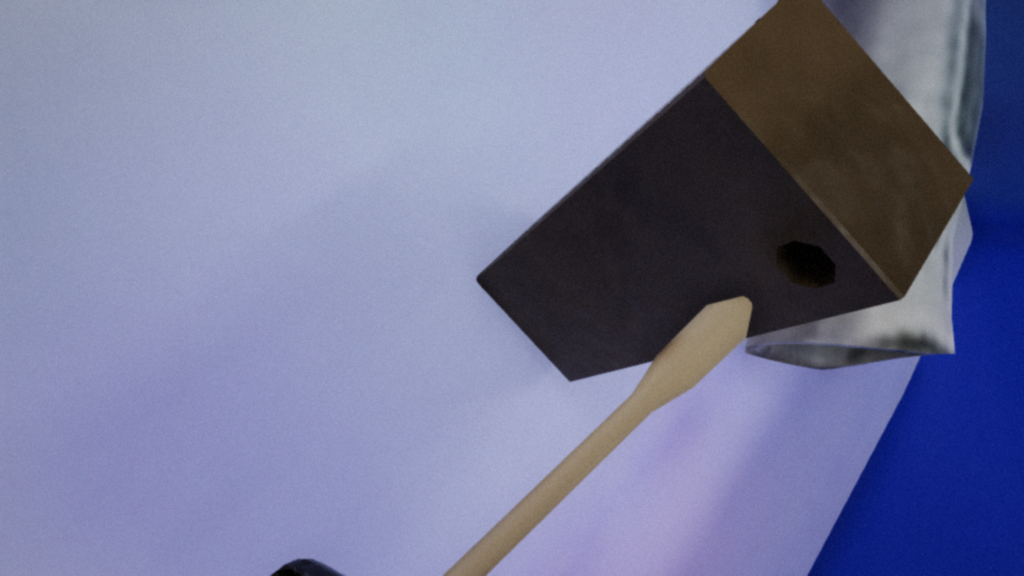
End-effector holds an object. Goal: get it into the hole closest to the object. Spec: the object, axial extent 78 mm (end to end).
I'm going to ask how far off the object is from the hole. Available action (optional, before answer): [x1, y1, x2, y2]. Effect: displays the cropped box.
[490, 206, 860, 576]
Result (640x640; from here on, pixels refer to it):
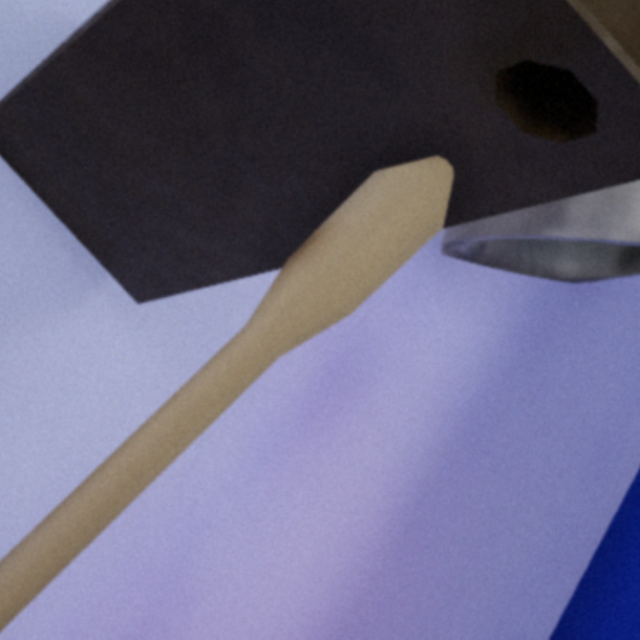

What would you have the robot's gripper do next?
Tilt the object's rear end 7° to the right and 6° nearer to the camera, pivoting on its leading end. Move the object 2.4 mm to the right and 5.4 mm nearer to the camera. Then guide it straight in.

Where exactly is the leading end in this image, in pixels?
(442, 166)

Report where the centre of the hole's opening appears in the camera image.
(544, 102)

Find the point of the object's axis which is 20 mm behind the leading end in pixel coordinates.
(206, 395)

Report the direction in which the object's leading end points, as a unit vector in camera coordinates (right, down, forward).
[0.74, -0.61, 0.28]

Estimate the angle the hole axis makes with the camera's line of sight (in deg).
47

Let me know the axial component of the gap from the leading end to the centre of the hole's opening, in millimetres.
3.3

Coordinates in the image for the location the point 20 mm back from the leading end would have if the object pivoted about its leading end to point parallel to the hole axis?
(251, 418)

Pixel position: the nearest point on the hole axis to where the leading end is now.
(517, 140)

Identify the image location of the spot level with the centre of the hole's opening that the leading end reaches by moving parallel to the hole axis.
(468, 131)
